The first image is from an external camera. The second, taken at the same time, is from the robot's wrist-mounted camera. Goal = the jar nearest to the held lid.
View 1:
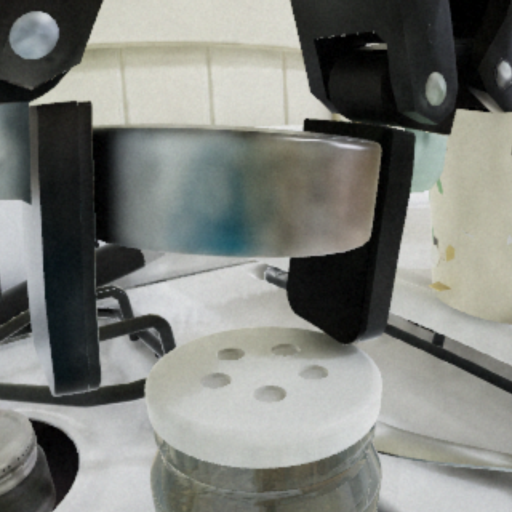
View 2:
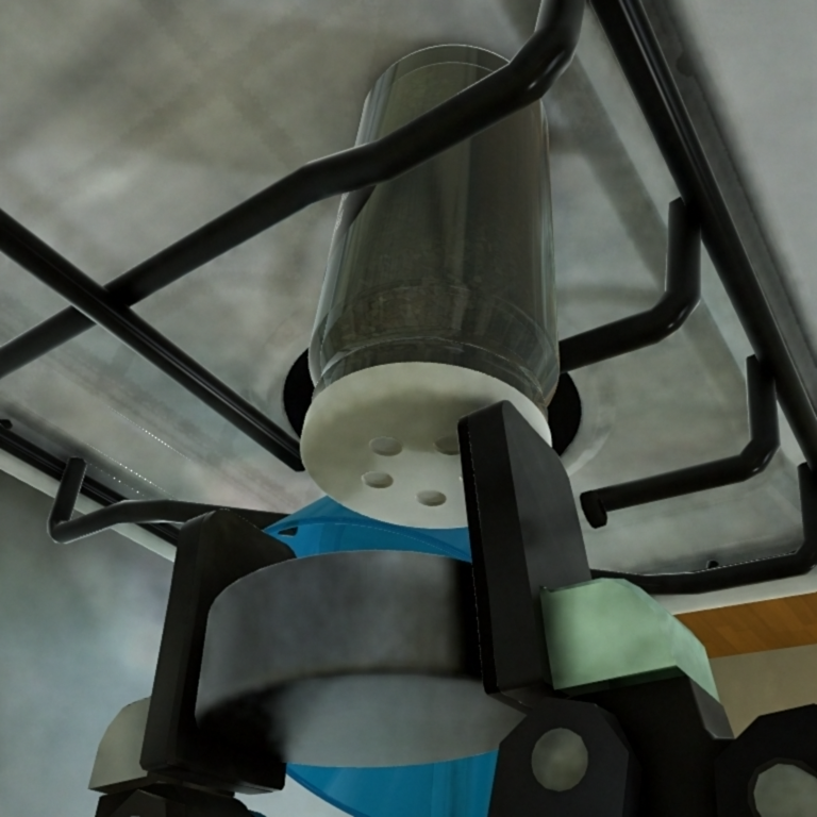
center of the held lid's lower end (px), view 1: [221, 220]
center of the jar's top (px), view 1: [262, 368]
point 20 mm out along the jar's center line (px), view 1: [258, 249]
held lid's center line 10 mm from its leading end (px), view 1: [225, 153]
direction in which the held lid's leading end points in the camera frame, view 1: [-0.05, 0.87, 0.49]
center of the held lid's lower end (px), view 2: [373, 620]
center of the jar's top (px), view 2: [424, 471]
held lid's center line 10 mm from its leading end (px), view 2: [373, 696]
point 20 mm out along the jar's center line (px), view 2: [414, 591]
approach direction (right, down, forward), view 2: [0.08, -0.79, 0.61]
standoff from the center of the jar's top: 24.6 mm
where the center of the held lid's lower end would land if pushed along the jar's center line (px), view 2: [390, 469]
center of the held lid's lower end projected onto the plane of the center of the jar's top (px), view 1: [230, 369]
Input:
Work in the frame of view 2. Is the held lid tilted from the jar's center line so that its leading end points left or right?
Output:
left
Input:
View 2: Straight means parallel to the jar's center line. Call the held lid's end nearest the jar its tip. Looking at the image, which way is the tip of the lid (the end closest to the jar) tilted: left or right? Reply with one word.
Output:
left
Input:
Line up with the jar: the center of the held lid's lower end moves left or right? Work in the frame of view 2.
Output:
right
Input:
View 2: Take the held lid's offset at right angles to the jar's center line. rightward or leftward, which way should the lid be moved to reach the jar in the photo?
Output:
rightward
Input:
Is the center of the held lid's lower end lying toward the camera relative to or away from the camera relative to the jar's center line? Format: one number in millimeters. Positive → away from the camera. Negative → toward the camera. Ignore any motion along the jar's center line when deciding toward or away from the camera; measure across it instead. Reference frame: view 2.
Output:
0.4
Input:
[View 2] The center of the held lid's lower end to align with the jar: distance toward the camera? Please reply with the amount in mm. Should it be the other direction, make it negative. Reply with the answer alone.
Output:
0.4
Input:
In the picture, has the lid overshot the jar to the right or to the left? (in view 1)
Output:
It has overshot to the left.
